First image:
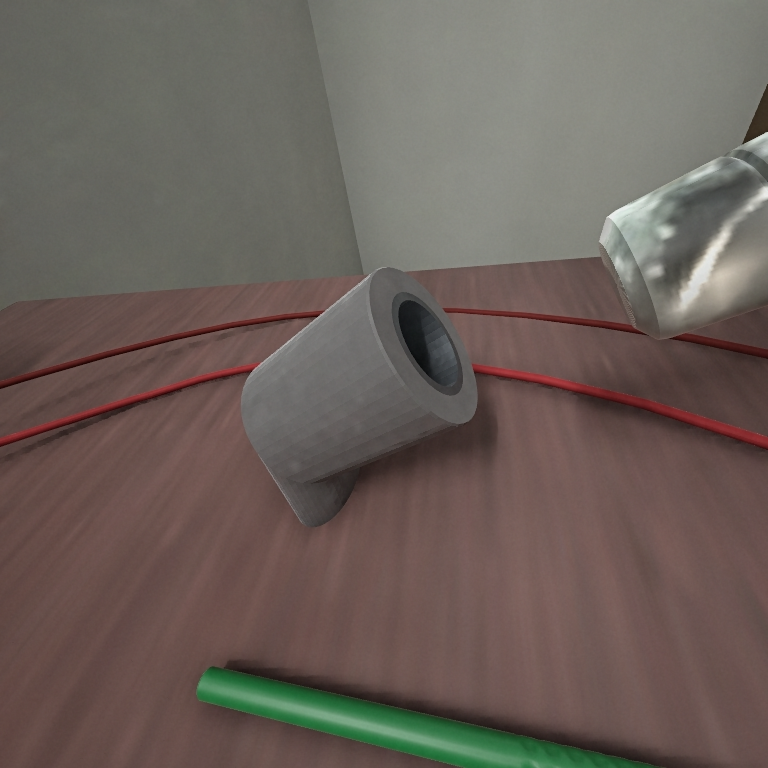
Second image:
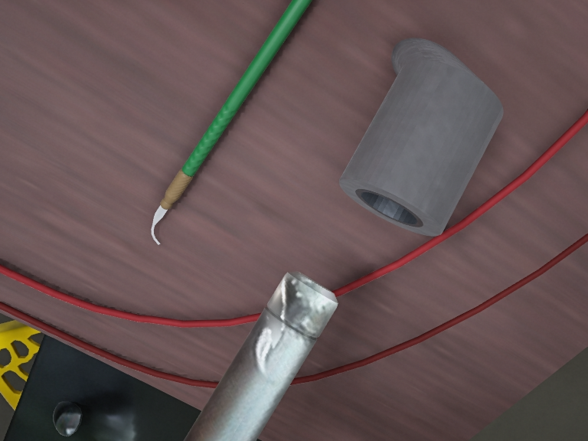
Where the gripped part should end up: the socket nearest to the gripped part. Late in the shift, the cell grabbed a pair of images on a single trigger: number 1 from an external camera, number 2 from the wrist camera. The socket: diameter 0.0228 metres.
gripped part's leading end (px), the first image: (616, 285)
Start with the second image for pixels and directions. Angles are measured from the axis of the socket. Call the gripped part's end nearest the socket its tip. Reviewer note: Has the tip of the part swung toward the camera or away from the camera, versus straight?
The tip has swung 5° toward the camera.
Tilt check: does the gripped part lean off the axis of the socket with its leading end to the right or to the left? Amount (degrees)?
3° right
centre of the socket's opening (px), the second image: (388, 208)
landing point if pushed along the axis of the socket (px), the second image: (363, 194)
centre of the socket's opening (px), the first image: (430, 342)
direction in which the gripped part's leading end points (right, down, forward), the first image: [-0.79, 0.33, 0.51]
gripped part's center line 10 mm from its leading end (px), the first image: (692, 253)
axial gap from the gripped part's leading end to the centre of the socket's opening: 36.3 mm
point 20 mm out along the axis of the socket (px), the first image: (508, 296)
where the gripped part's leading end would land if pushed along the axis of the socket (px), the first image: (435, 378)
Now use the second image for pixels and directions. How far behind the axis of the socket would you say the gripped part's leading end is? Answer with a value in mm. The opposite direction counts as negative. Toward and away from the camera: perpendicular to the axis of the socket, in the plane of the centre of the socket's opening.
-0.6
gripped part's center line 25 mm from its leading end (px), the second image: (279, 342)
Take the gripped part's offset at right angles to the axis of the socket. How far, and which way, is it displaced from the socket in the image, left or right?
10.2 mm left
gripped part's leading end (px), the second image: (315, 282)
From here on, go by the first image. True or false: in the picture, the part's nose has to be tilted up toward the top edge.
False
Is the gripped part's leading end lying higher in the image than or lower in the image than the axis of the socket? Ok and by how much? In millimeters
7.7 mm lower
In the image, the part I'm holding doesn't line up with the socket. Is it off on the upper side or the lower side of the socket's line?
lower
